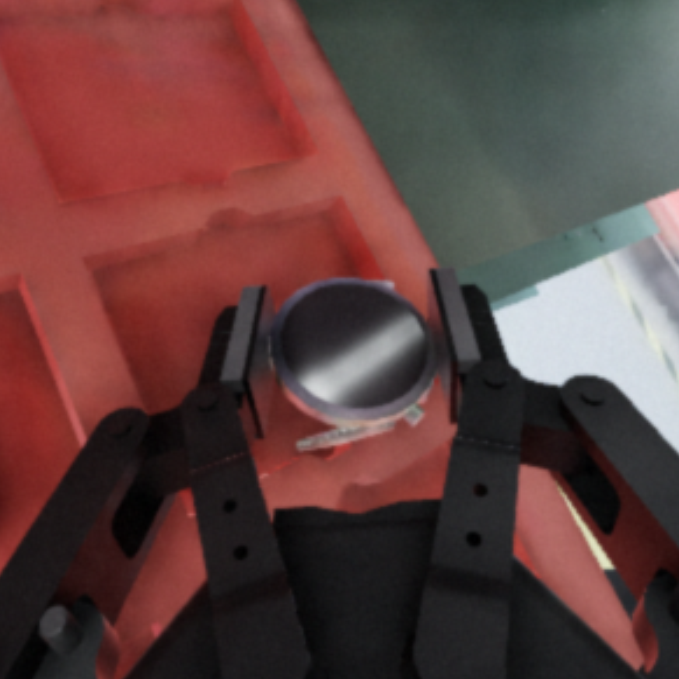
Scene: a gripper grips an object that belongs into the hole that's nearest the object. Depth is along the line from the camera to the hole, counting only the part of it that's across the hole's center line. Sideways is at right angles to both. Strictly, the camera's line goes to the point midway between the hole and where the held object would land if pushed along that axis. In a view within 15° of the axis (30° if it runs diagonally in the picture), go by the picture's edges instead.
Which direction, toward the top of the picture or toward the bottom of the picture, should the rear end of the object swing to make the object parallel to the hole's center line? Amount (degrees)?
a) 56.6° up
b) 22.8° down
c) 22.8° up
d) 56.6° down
b
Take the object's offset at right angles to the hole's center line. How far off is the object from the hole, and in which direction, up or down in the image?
19.9 mm down
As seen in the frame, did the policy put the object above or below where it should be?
Below
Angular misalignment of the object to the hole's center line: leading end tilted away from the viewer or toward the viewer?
Away
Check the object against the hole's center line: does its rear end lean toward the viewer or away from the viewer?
Toward
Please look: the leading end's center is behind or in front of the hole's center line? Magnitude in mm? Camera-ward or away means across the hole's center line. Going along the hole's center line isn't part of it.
Behind, 5.4 mm
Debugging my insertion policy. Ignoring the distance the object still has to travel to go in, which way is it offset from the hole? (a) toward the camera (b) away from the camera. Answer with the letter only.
b
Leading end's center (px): (348, 361)
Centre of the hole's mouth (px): (279, 326)
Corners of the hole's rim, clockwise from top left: (74, 243), (336, 183), (445, 395), (195, 534)
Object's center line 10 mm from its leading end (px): (354, 342)
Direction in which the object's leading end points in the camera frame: [-0.10, 0.62, 0.78]
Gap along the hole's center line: 11.8 mm
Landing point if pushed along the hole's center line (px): (329, 372)
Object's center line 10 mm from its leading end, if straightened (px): (366, 350)
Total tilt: 23.9°
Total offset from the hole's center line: 20.6 mm
